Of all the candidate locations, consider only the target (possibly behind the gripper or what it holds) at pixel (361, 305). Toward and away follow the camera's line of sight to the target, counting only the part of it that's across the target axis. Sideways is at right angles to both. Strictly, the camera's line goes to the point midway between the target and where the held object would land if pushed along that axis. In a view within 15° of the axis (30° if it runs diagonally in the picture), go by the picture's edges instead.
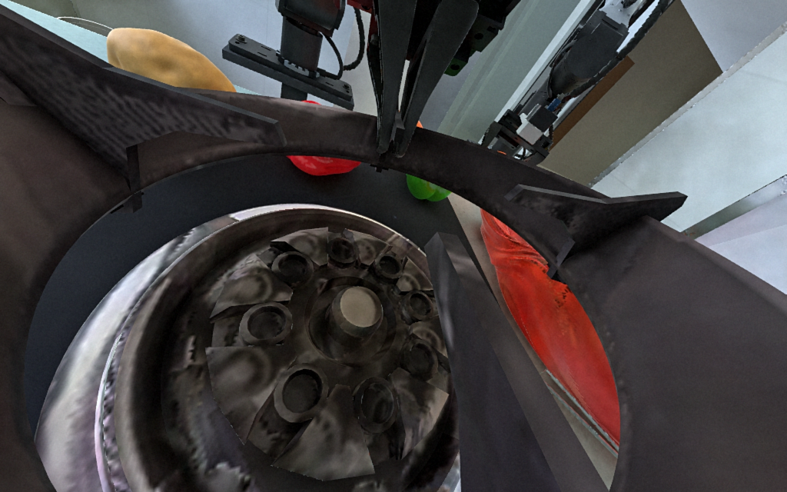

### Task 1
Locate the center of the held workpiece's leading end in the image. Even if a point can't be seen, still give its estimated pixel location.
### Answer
(383, 252)
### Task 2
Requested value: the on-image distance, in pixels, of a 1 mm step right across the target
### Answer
1.7
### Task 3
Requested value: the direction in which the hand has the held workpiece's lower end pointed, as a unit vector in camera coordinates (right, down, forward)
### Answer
[-0.27, 0.76, 0.59]
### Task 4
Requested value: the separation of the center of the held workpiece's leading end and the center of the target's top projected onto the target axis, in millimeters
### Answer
39.4 mm
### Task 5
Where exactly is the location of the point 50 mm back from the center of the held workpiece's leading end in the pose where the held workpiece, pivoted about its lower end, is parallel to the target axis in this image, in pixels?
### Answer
(437, 170)
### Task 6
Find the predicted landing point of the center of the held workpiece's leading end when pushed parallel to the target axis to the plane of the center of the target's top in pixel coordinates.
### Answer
(358, 291)
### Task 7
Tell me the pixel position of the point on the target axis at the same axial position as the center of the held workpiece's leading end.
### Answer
(388, 268)
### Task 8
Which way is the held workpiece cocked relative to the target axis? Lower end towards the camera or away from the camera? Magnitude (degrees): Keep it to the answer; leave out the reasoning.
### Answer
Towards, 4.1 deg
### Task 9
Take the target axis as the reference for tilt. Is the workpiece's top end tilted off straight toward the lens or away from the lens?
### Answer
Away from the lens, 4.1 degrees.
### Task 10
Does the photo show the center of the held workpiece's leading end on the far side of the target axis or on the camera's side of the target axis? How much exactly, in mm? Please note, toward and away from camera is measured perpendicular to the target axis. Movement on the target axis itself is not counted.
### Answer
Far side, 6.8 mm
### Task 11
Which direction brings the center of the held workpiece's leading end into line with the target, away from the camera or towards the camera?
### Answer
Towards
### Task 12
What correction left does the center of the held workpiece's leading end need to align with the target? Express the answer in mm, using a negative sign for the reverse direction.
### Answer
-6.6
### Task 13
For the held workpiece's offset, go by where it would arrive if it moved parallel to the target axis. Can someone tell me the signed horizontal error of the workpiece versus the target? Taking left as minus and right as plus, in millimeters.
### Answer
-6.6 mm
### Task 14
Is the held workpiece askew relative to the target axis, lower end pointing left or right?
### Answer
Right
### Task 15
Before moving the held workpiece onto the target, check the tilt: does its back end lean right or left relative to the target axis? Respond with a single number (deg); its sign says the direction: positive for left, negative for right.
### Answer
11.9
